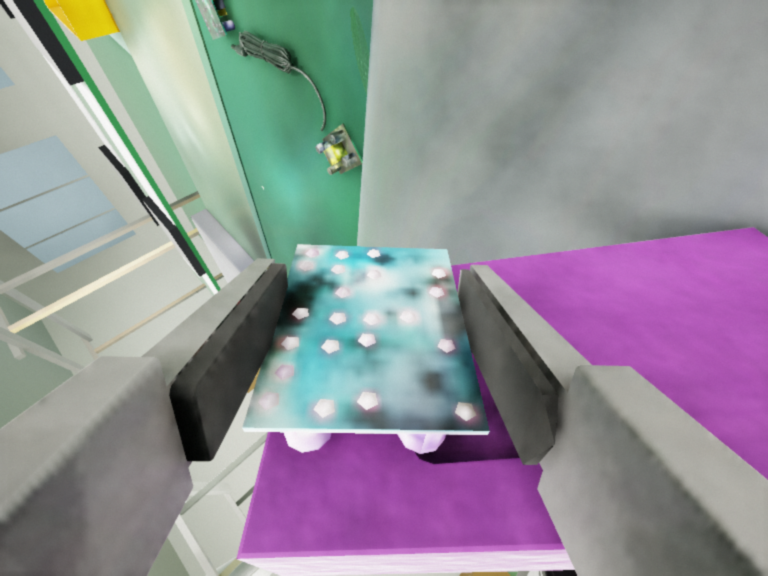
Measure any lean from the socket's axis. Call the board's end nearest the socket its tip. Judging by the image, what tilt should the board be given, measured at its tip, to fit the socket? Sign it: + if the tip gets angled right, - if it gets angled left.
12°
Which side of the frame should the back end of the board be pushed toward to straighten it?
Left
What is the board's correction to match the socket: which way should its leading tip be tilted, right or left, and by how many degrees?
Right, 12 degrees
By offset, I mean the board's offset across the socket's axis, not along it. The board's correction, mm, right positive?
27.0 mm
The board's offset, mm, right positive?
-27.0 mm
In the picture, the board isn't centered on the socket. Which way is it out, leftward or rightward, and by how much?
Leftward, 27.0 mm
